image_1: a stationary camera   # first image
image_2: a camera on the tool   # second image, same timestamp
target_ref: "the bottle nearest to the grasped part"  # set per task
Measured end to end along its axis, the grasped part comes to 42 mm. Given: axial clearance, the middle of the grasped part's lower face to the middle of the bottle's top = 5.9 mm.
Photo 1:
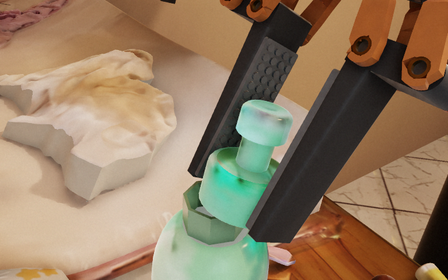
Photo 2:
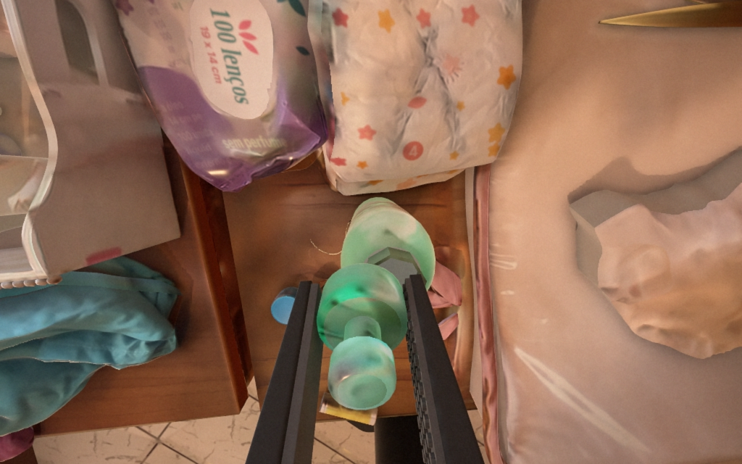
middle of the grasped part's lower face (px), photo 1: (239, 203)
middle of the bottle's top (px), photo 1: (215, 197)
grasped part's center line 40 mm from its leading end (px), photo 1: (267, 112)
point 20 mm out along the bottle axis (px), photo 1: (217, 158)
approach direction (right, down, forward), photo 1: [-0.06, 0.86, 0.51]
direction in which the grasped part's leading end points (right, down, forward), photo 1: [-0.25, 0.89, 0.39]
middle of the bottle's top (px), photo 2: (394, 285)
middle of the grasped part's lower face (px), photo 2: (362, 297)
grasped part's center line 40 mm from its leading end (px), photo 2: (362, 384)
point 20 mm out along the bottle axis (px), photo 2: (399, 306)
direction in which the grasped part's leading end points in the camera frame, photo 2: [-0.02, -0.40, 0.92]
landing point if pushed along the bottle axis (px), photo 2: (362, 292)
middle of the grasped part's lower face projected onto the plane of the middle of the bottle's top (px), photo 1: (237, 214)
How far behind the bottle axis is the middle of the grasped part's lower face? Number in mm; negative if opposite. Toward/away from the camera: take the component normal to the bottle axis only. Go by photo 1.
-10
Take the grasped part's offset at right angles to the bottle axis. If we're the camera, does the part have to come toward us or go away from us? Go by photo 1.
away from us
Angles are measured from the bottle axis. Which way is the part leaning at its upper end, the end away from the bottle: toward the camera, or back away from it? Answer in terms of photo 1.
Back away from it
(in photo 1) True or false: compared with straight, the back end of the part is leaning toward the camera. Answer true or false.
false
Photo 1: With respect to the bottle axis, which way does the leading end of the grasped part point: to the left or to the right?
left
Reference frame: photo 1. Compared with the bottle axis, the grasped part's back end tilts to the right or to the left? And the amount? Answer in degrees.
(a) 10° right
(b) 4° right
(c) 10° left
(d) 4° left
a
